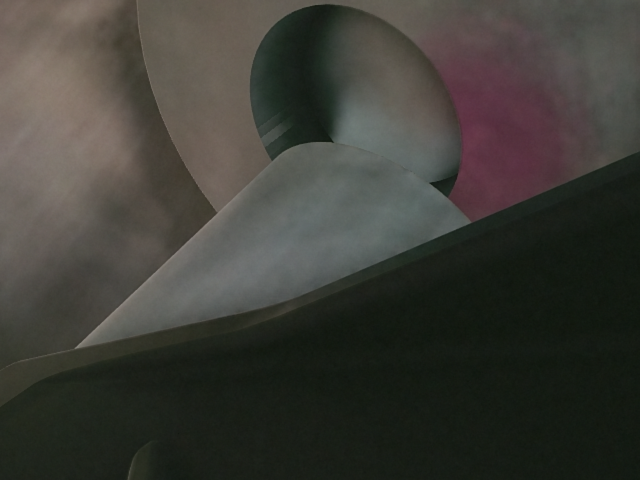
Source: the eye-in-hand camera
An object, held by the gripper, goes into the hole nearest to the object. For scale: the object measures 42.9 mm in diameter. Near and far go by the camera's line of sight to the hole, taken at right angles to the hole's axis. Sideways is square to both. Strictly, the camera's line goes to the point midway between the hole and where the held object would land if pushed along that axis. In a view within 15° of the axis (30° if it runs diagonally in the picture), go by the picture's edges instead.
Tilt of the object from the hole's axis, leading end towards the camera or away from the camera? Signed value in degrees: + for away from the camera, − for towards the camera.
-8
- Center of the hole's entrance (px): [345, 130]
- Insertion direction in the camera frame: [0.54, -0.57, 0.62]
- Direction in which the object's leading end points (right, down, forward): [0.57, -0.65, 0.50]
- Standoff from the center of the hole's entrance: 18.6 mm
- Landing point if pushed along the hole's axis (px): [426, 192]
